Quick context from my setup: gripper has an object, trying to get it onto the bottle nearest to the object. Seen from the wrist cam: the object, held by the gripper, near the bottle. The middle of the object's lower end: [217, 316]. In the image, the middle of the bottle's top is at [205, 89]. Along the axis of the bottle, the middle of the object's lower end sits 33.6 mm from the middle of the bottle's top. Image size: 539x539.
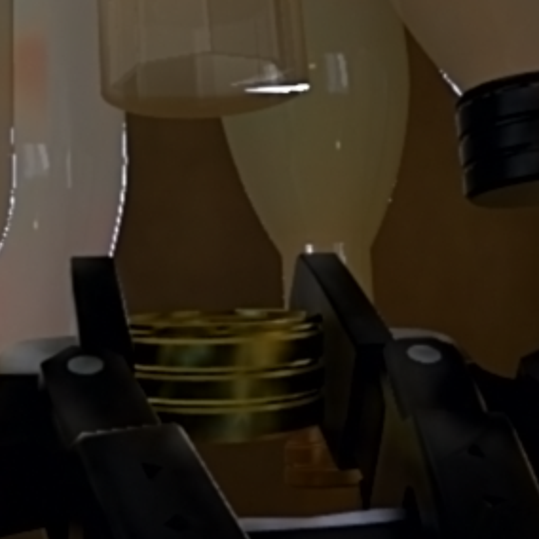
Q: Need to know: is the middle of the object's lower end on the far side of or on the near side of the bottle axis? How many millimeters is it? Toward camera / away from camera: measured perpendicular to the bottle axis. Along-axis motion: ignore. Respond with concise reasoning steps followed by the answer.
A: Leading end at [217, 316], bottle at [205, 89]
Gap along the axis ≈ 33.6 mm
Pushed straight on, it lands at [207, 115]
Its miss has a component of 26.2 px to the far side
Scale that way ≈ 1.77 px/mm
Offset = 26.2 / 1.77 = 14.8 mm
Answer: Far side, 14.8 mm
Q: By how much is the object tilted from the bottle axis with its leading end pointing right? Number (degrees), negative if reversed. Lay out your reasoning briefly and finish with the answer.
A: Leading end at [217, 316]
10 mm back along its center line: [218, 377]
If it were straight, that would be at [219, 378]
The difference has a component of 1.3 px left
At about 6.21 px/mm, that's 1.3 / 6.21 = 0.2 mm
Its rear end leans asin(0.2 / 10) = 1° that way, so its leading end points right
Answer: 1
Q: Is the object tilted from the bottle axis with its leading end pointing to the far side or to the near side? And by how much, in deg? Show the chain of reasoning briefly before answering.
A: If it were straight, the object would be seen about 86° from end-on
It's seen about 94° from end-on
Its rear end leans 94 - 86 = 8° to the far side, so its leading end points to the near side
Answer: Near side, 8 deg
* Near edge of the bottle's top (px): [202, 54]
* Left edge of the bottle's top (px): [100, 96]
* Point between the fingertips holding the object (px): [202, 306]
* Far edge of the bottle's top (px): [206, 118]
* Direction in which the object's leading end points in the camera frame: [-0.02, -0.99, 0.11]
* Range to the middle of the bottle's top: 15.2 cm
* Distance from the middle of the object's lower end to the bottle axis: 14.8 mm
